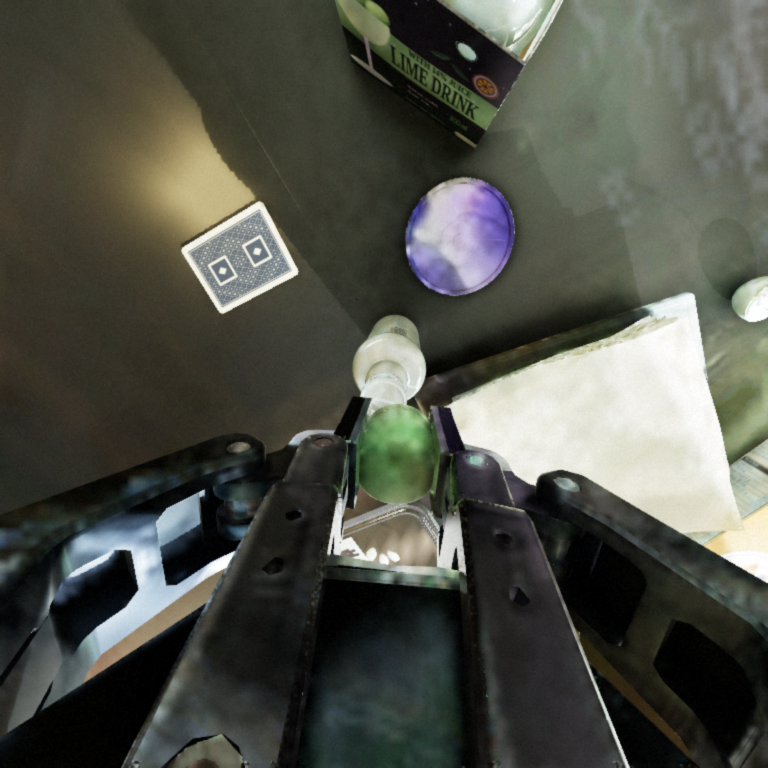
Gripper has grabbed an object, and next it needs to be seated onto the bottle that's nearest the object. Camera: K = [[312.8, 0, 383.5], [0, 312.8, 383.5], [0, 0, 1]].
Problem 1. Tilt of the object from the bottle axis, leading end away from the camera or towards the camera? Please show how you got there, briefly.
Leading end at (398, 432)
20 mm back along its center line: (395, 469)
If it were straight, that would be at (396, 466)
The difference has a component of 4.1 px away from the camera
At about 2.66 px/mm, that's 4.1 / 2.66 = 1.5 mm
Its back end leans asin(1.5 / 20) = 4° that way, so its leading end points towards the camera
Answer: towards
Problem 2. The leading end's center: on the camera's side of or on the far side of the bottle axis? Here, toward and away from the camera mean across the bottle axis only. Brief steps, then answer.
Leading end at (398, 432), bottle at (379, 417)
Gap along the axis ≈ 27.3 mm
Pushed straight on, it lands at (400, 401)
Its miss has a component of 18.6 px towards the camera
Scale that way ≈ 1.97 px/mm
Offset = 18.6 / 1.97 = 9.4 mm
Answer: camera's side
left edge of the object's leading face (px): (365, 428)
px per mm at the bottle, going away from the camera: 1.9
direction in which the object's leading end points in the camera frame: [0.09, -0.44, 0.89]
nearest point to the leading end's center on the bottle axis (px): (373, 451)
